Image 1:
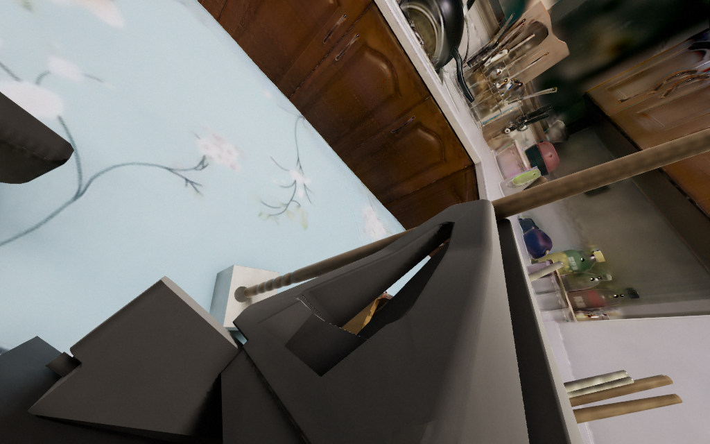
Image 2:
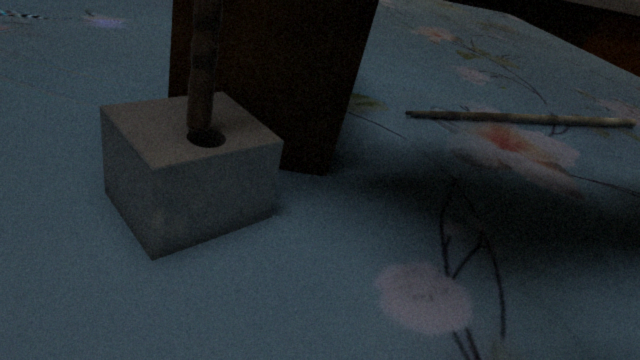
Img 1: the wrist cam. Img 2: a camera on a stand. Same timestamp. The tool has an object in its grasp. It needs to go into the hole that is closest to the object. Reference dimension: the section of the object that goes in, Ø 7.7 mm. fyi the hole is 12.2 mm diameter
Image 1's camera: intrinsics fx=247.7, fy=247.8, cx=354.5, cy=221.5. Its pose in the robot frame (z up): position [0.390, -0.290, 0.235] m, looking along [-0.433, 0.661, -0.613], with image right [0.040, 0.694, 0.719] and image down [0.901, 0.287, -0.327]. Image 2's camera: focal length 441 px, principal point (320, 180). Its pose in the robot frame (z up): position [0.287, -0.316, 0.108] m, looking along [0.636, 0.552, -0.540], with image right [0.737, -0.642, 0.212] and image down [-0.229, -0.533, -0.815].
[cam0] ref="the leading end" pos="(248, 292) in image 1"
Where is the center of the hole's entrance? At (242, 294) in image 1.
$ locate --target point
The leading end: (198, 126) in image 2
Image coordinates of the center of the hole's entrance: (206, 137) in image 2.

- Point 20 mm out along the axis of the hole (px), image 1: (254, 290)
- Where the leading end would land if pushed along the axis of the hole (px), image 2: (197, 133)

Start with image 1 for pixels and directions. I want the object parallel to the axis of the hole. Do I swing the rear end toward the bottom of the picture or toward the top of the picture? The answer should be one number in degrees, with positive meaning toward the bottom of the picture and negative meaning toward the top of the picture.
0
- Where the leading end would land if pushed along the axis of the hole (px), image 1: (246, 293)
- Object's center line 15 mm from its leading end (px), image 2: (201, 83)
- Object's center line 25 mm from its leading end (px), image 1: (263, 287)

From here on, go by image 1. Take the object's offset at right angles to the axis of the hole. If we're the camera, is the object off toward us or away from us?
away from us
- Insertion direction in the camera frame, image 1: [-0.72, 0.33, 0.61]
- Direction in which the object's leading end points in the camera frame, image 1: [-0.71, 0.33, 0.62]

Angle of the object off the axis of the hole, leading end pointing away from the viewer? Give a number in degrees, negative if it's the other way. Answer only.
+1
